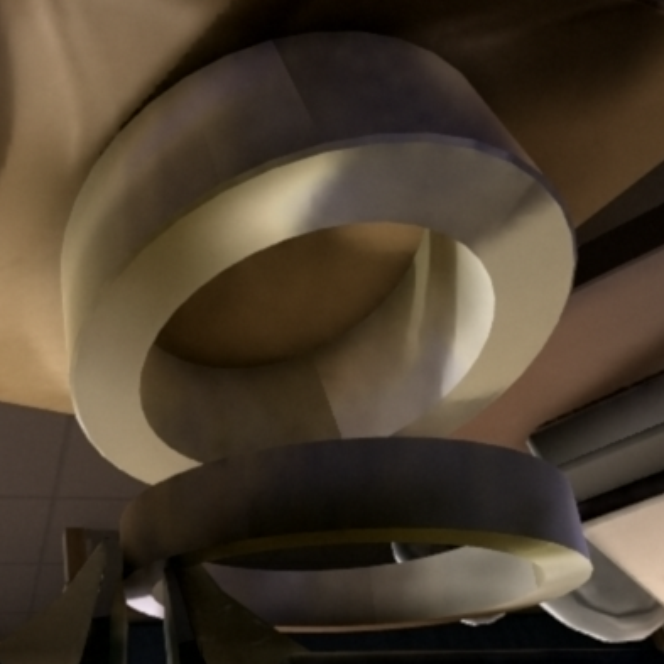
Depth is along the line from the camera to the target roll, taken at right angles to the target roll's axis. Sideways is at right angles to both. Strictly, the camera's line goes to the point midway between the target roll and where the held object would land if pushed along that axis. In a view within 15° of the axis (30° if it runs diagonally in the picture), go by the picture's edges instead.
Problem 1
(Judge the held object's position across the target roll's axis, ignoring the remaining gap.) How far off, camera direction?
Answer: 12.8 mm too far from the camera.
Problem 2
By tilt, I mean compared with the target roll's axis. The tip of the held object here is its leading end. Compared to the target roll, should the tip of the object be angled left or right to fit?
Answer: Left.
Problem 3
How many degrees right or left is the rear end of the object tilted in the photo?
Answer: 10.9° left.
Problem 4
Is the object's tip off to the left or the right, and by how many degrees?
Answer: The right, 10.9°
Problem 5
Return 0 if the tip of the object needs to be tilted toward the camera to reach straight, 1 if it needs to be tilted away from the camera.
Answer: 1
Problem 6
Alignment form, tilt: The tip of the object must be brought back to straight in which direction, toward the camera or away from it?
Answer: The tip must be brought back 7.5° away from the camera.
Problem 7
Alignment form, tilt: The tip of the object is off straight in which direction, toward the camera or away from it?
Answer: The tip is off straight by 7.5° toward the camera.
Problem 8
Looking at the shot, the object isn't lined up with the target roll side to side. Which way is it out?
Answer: Left
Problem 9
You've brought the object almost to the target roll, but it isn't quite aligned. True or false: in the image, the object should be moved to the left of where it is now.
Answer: False
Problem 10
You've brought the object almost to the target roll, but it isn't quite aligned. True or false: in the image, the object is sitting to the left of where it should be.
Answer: True
